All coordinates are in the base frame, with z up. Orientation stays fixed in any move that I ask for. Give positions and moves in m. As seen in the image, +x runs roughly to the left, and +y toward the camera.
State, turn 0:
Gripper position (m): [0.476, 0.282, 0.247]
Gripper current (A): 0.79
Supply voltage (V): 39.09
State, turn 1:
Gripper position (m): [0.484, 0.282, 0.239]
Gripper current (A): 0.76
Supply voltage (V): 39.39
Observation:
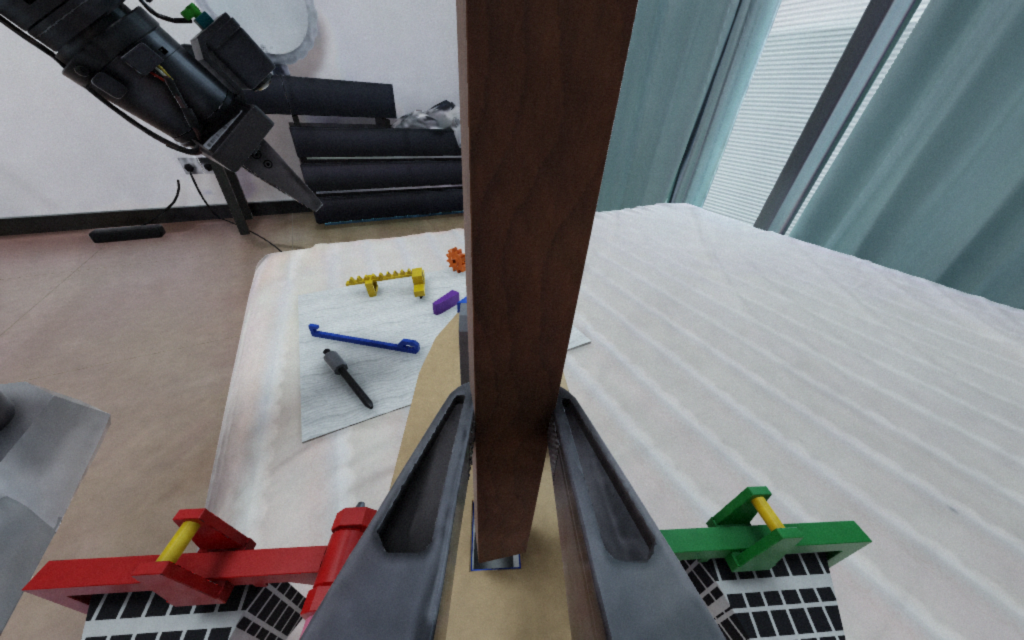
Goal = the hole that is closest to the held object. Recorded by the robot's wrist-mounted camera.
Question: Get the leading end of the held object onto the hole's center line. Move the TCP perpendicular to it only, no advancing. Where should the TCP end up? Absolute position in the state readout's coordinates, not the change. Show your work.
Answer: Now at [0.484, 0.282, 0.239]
Move by [0.001, -0.004, 0.000]
x: 0.484 + 0.001 = 0.485
y: 0.282 - 0.004 = 0.278
z: 0.239 + 0.000 = 0.239
=> [0.485, 0.278, 0.239]
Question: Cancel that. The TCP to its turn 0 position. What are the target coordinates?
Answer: [0.476, 0.282, 0.247]
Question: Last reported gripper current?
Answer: 0.76 A
